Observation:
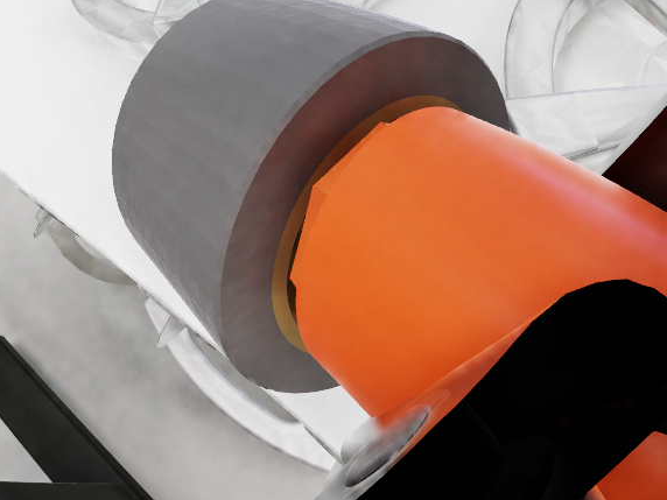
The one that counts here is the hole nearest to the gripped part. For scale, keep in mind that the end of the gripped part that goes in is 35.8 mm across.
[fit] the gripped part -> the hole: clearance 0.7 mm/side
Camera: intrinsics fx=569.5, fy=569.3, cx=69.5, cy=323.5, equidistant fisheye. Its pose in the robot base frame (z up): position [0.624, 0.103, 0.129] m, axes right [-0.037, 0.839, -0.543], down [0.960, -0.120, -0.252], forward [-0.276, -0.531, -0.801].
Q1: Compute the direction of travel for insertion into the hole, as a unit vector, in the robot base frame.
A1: [-0.76, -0.58, -0.29]
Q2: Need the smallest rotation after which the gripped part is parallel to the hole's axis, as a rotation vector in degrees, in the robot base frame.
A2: [-2, 3, -1]
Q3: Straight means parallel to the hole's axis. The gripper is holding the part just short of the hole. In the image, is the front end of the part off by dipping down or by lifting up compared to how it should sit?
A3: down
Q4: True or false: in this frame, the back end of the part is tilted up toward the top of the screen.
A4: True
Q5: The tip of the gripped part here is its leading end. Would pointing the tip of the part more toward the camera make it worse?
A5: No
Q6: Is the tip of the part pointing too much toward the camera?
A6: No
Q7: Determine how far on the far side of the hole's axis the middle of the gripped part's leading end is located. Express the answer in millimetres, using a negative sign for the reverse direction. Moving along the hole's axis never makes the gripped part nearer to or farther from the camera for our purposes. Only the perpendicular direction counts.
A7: -7.7
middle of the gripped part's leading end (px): (383, 232)
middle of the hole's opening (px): (392, 237)
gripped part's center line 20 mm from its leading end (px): (500, 317)
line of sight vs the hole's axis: 57°
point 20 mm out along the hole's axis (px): (495, 323)
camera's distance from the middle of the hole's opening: 8.3 cm
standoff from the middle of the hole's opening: 3.5 mm
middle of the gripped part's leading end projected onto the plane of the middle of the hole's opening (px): (365, 219)
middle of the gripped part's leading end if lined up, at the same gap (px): (408, 250)
